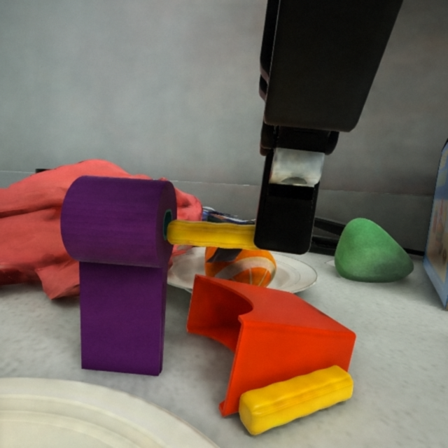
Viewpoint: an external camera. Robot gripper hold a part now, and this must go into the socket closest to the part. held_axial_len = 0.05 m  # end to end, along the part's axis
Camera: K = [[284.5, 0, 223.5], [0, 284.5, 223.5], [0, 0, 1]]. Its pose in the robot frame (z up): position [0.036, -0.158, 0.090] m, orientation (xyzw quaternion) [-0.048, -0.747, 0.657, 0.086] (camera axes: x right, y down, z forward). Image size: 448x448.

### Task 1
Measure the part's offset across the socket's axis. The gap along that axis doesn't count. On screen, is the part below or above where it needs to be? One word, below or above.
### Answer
below
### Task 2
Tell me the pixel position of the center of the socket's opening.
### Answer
(167, 224)
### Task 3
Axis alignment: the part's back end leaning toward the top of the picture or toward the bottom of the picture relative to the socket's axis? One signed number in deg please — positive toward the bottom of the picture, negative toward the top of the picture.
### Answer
0.0
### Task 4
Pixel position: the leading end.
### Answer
(169, 231)
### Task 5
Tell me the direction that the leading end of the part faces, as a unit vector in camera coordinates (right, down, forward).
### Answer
[-0.99, -0.07, 0.10]
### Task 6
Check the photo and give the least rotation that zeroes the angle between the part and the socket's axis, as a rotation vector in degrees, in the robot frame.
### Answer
[0, -1, 3]
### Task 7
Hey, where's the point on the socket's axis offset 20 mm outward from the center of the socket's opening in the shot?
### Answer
(211, 227)
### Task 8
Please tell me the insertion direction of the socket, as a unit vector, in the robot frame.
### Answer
[0.97, -0.23, 0.00]
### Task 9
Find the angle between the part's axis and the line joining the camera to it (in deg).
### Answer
73.5
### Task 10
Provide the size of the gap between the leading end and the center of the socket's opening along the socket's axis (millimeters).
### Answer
1.5
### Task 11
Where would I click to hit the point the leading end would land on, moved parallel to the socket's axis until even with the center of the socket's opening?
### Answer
(166, 230)
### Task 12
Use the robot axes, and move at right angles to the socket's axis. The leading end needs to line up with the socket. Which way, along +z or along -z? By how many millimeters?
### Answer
2.7 mm +z
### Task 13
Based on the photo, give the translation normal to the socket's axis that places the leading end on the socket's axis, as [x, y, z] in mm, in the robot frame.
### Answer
[-0.5, -2.2, 2.7]
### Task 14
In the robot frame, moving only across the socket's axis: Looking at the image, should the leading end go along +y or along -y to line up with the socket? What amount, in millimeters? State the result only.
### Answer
2.2 mm -y
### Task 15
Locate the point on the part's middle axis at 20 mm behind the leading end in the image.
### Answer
(213, 234)
